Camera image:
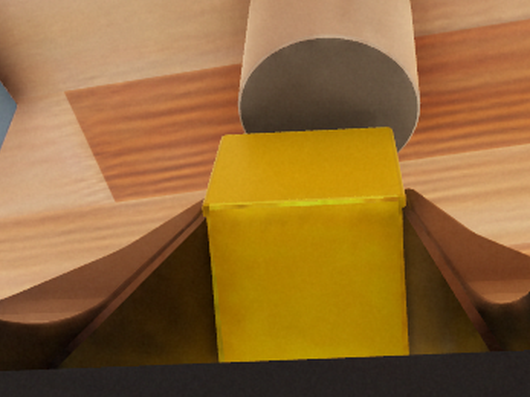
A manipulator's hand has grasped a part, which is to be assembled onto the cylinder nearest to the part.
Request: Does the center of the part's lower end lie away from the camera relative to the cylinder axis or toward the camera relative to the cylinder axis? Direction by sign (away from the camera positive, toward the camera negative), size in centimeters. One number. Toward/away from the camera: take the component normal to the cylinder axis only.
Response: +1.5

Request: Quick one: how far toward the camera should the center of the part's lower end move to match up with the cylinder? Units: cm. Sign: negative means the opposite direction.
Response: +1.5

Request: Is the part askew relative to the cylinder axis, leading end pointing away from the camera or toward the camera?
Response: away

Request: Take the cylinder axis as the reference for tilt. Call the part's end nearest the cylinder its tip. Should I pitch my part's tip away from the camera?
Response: No.
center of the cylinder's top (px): (328,112)
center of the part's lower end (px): (311,210)
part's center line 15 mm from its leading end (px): (310,250)
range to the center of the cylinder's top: 16.5 cm
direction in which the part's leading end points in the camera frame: [0.01, -0.37, 0.93]
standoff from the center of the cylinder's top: 0.8 cm
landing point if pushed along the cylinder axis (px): (312,179)
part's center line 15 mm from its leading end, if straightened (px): (309,276)
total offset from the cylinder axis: 1.5 cm
